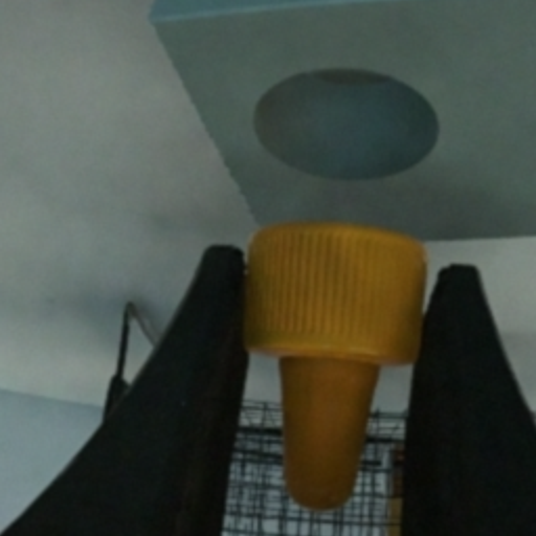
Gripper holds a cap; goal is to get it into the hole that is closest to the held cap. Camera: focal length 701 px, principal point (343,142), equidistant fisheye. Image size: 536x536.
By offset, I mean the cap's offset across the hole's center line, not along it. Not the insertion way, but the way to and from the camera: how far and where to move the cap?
3 mm farther from the camera
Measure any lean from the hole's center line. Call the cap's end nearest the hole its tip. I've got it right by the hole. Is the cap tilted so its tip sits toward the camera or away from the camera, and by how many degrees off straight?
Tip toward the camera, 13°
